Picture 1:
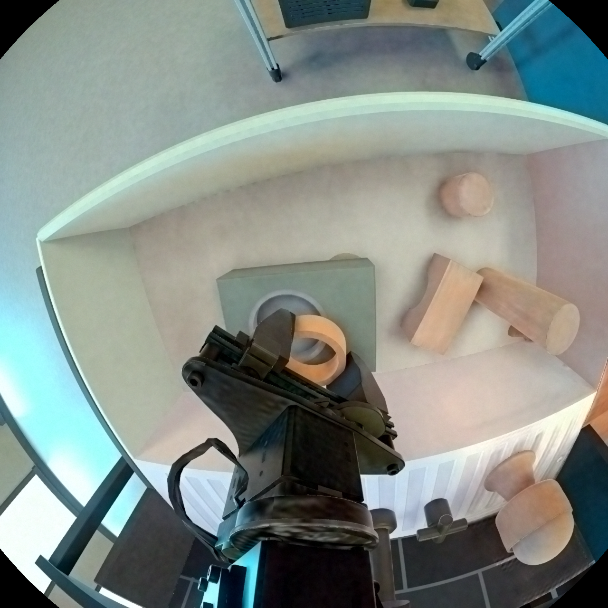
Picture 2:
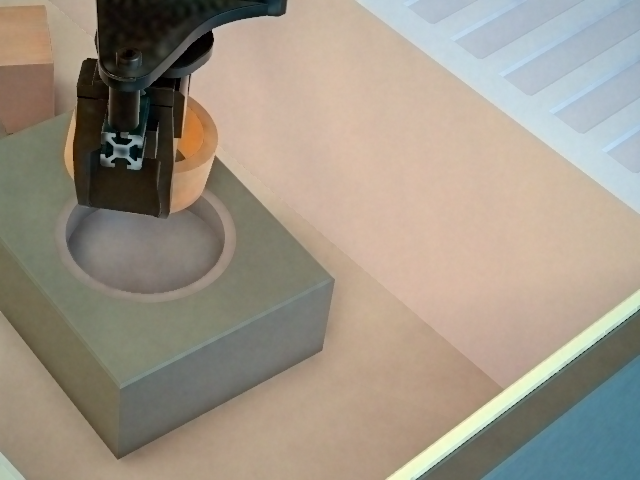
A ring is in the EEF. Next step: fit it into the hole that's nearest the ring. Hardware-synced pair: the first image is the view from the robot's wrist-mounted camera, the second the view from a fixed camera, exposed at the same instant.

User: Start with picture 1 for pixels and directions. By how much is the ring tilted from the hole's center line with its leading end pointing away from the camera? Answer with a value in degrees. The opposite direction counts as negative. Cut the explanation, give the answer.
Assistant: -11
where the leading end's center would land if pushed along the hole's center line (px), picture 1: [312, 336]
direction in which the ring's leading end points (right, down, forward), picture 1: [0.11, -0.48, 0.87]
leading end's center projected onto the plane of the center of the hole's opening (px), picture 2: [134, 194]
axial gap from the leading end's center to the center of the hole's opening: 11.6 mm
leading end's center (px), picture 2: [135, 165]
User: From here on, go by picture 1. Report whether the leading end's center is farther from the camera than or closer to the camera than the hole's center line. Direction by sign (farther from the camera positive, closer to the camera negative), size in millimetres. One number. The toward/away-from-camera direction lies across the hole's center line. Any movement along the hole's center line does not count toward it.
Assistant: 0.7
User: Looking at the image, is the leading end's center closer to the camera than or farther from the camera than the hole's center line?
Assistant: farther
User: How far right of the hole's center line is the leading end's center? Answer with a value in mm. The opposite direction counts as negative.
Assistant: 15.7
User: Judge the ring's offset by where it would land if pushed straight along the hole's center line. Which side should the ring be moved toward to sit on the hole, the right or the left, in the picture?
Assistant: left
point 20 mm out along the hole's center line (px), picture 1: [282, 343]
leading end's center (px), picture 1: [310, 344]
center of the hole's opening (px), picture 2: [145, 233]
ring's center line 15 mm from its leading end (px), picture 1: [308, 361]
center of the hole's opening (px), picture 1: [288, 328]
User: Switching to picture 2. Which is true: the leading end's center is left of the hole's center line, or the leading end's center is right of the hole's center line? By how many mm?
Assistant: left, 3.6 mm
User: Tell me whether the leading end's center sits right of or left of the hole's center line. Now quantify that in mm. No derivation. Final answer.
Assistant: left, 3.6 mm
